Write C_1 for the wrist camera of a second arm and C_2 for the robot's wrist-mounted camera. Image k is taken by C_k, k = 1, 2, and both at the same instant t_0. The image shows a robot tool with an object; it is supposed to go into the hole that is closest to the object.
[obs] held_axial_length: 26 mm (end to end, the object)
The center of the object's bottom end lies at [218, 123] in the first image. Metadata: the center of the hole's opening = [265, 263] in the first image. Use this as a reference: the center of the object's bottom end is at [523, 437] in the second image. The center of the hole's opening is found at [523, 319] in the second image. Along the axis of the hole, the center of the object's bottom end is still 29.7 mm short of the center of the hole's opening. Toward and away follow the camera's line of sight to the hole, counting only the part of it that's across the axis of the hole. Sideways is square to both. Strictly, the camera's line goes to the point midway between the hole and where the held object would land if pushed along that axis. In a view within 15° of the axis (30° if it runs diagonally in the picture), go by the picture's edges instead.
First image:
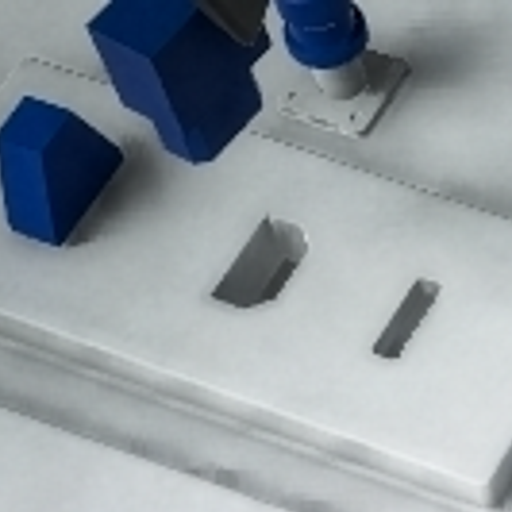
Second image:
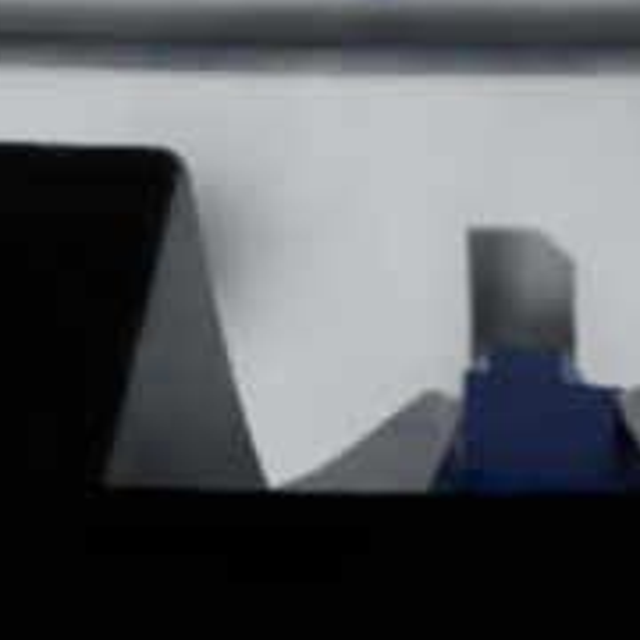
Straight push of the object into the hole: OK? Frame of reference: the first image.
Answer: No. Move the object 0.2 cm left and 0.2 cm towards the camera. Then guide it straight in.
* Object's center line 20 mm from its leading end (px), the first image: [177, 26]
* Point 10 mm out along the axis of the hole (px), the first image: [247, 222]
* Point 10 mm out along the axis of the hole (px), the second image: [524, 363]
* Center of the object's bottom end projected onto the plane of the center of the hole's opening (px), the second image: [521, 295]
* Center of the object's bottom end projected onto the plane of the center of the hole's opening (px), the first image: [271, 252]
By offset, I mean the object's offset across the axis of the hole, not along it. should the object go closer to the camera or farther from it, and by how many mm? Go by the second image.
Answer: farther from the camera, 2 mm
